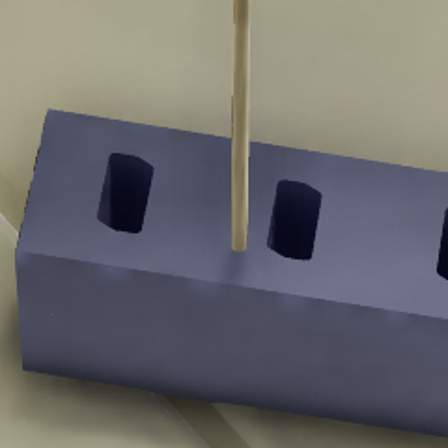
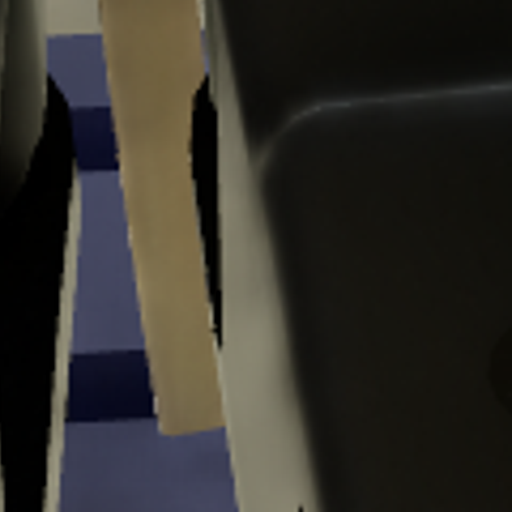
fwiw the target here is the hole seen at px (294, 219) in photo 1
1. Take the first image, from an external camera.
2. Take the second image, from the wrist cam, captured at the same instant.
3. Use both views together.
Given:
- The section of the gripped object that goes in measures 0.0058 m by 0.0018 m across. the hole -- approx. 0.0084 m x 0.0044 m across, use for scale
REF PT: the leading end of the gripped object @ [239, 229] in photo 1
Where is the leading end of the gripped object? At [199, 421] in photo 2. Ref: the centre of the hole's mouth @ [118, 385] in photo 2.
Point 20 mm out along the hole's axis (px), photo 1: [306, 111]
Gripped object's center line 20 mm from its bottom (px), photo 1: [246, 114]
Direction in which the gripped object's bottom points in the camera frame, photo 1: [-0.08, 0.47, 0.88]
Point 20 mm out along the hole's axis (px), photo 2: [109, 261]
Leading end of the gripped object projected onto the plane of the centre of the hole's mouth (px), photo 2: [201, 455]
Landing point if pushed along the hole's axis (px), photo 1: [237, 258]

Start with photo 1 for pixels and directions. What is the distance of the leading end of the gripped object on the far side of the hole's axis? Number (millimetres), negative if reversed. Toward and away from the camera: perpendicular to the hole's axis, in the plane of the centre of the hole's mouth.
-4.8

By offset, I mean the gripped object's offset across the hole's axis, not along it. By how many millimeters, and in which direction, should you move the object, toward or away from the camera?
4.8 mm away from the camera

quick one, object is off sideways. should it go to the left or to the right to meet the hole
to the right

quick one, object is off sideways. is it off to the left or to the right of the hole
to the left

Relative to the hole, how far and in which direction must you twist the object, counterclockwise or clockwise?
Twist it 6° clockwise.

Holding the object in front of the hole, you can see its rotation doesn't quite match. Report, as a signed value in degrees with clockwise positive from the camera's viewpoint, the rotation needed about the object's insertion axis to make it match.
+6 degrees

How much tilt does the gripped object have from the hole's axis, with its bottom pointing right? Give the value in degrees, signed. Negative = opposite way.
1

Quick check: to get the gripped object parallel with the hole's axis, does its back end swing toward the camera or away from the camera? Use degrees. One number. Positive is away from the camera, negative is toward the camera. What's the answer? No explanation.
-1

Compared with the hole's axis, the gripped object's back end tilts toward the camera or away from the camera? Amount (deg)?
Away, 1°

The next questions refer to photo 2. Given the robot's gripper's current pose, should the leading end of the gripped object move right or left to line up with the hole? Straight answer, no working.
Left
